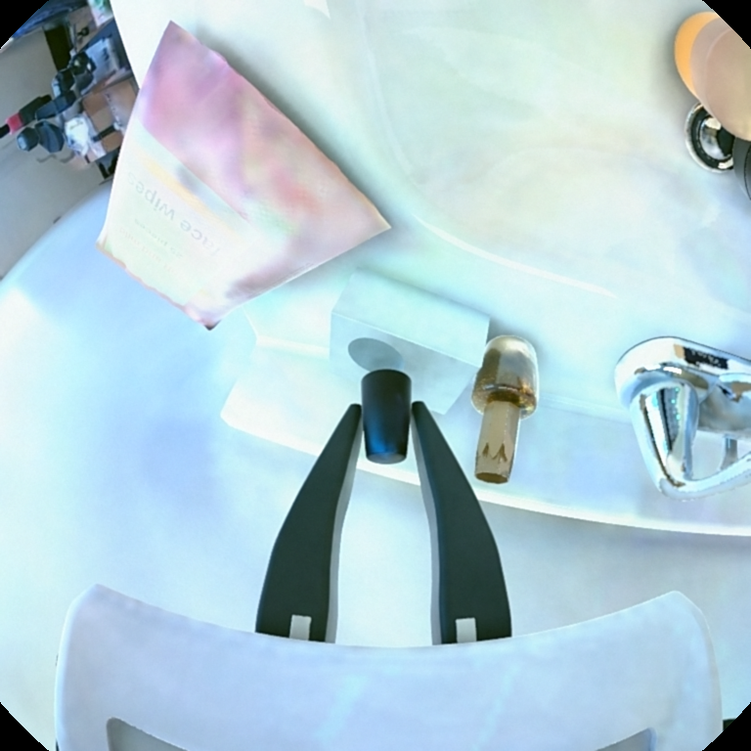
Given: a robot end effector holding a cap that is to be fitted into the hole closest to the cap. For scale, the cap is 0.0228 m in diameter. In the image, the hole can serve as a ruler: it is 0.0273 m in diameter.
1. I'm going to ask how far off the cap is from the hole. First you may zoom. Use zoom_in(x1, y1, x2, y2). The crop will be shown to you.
zoom_in(270, 300, 450, 480)
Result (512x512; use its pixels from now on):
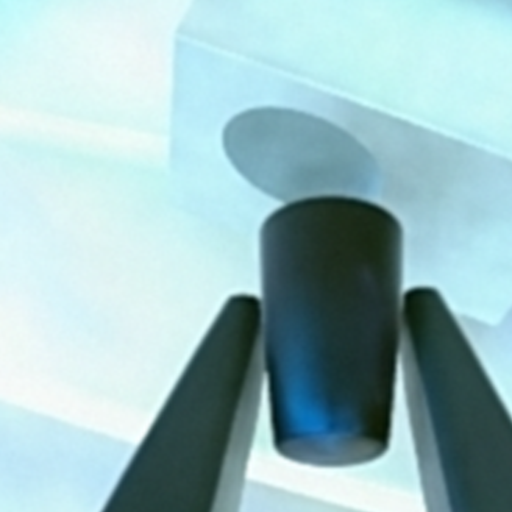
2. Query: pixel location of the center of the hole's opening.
(301, 163)
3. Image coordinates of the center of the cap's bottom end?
(331, 234)
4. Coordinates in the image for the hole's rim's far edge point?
(287, 204)
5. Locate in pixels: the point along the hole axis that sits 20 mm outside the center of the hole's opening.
(258, 266)
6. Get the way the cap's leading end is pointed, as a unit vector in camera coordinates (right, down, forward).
[0.01, -0.84, 0.55]
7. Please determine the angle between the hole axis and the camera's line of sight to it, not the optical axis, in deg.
57 degrees
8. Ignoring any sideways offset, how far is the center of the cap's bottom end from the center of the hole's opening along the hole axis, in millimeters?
9.9 mm
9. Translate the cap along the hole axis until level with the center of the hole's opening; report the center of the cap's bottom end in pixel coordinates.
(349, 184)
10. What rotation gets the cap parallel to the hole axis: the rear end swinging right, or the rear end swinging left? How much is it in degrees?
left, 17 degrees
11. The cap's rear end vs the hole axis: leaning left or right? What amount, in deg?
right, 17 degrees
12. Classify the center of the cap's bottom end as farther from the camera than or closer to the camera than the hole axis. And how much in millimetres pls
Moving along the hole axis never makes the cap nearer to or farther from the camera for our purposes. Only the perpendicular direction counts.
farther, 0.6 mm
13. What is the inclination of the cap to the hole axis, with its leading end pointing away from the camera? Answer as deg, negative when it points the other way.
4
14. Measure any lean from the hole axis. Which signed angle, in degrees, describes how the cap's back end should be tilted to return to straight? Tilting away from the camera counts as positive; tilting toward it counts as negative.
+4°
